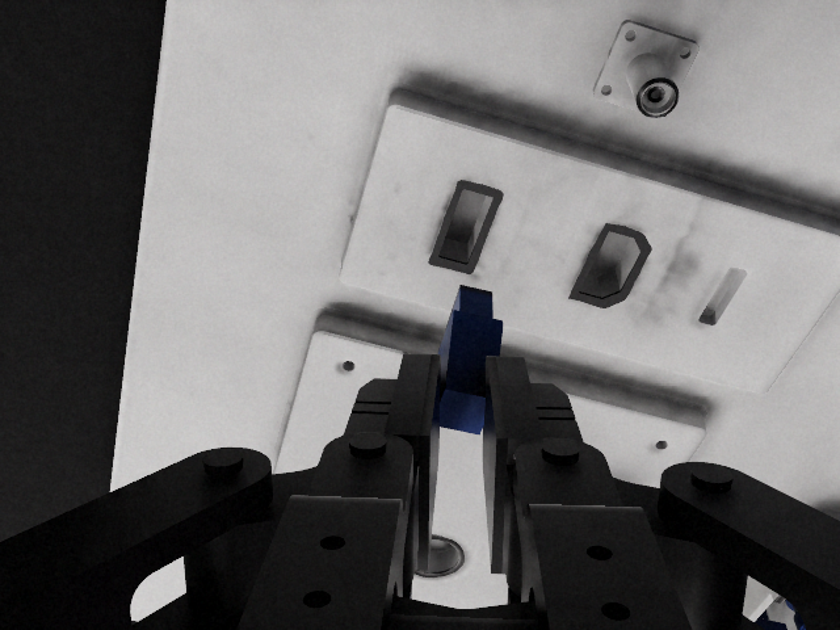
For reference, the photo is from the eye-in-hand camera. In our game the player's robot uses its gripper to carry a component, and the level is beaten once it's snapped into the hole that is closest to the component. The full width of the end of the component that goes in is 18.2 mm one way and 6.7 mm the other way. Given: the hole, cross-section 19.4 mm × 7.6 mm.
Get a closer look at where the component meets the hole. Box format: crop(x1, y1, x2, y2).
crop(220, 70, 600, 450)
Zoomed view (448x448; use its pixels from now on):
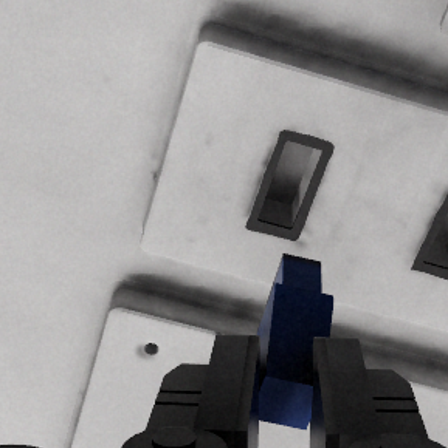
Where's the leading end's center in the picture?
(288, 297)
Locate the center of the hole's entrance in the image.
(289, 186)
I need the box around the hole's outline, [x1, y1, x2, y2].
[256, 139, 323, 230]
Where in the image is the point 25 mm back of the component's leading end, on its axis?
(286, 399)
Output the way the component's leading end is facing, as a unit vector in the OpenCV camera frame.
[0.05, -0.63, 0.78]
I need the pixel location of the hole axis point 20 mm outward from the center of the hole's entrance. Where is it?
(289, 242)
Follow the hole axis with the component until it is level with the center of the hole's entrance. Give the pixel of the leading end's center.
(288, 199)
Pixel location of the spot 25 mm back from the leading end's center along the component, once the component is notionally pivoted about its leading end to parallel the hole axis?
(287, 394)
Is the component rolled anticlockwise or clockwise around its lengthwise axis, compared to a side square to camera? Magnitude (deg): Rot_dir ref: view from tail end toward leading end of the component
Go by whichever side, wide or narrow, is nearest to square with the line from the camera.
Clockwise, 14°
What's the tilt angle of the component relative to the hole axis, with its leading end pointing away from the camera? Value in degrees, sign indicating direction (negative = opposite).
-3
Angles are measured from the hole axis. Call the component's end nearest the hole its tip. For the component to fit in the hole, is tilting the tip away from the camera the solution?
Yes
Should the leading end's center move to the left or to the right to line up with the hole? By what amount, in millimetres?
0 mm
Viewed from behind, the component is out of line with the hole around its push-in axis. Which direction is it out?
Counterclockwise
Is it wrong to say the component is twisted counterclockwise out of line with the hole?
No
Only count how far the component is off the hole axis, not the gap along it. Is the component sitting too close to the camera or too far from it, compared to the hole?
Too far
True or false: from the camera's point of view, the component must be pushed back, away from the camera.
False
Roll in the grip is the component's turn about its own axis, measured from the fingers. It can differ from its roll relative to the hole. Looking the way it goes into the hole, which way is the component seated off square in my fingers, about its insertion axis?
Clockwise
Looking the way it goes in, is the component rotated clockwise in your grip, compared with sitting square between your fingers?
Yes
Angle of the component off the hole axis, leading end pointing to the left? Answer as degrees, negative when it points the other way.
-1
